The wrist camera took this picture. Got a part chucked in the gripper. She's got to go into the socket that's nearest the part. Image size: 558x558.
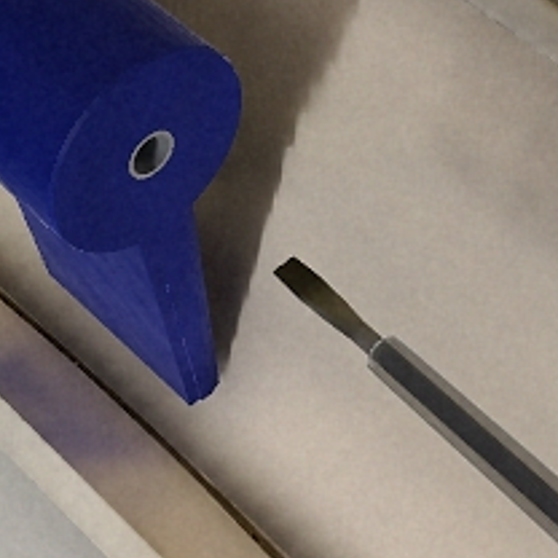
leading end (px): (283, 264)
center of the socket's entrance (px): (151, 154)
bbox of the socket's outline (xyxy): [133, 134, 169, 174]
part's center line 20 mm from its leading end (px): (420, 386)
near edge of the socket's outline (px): (141, 146)
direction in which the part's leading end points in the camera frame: [-0.69, -0.60, 0.42]
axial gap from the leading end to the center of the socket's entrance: 25.2 mm
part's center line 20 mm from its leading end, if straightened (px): (425, 384)
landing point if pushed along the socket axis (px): (124, 130)
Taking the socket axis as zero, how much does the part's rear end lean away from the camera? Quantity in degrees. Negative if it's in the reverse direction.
-2
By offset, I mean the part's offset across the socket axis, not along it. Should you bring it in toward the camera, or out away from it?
Out away from it
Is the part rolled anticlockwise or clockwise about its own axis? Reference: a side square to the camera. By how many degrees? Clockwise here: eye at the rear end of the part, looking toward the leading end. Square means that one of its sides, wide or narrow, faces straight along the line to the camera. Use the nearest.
Can't tell exactly from this view: somewhere between 45° clockwise and 17° clockwise. A closer look or another angle would help.
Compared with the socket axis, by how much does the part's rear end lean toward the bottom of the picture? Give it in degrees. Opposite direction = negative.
1
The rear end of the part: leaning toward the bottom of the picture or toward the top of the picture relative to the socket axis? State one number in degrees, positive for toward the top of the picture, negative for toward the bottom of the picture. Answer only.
-1
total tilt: 2°
